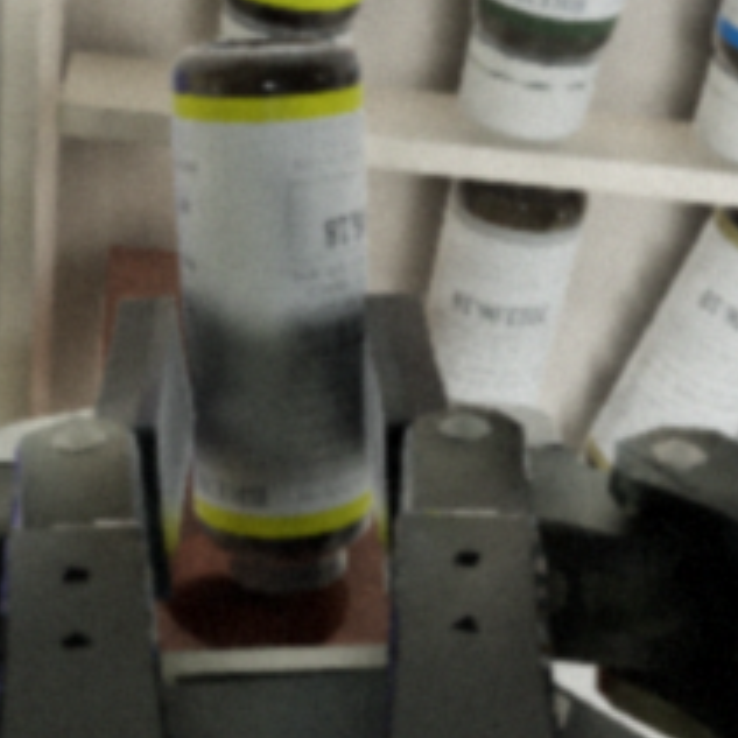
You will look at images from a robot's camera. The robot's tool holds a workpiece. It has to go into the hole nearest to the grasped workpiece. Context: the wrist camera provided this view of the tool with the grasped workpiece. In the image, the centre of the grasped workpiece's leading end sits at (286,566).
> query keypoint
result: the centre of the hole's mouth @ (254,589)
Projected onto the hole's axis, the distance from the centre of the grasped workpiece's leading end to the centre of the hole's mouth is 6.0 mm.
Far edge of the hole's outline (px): (266,528)
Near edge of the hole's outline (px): (242,656)
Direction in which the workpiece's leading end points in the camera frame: [0.04, 0.95, 0.30]
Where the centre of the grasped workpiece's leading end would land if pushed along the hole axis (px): (280,599)
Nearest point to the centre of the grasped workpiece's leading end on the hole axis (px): (260,555)
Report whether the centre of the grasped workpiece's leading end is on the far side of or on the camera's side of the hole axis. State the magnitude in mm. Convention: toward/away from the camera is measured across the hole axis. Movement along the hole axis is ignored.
Camera's side, 1 mm
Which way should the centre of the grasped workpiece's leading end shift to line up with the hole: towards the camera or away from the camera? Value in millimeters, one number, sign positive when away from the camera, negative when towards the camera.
1
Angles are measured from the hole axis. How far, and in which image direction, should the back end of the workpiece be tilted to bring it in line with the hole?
12° to the right
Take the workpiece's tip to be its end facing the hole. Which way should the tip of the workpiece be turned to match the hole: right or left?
Left
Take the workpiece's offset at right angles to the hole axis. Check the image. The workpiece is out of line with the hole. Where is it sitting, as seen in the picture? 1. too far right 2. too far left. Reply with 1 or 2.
1
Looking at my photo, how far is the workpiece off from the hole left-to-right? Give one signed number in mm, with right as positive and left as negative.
+4 mm
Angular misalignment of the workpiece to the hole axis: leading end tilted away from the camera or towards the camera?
Towards
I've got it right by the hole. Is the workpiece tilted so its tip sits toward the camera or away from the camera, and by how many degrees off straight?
Tip toward the camera, 15°
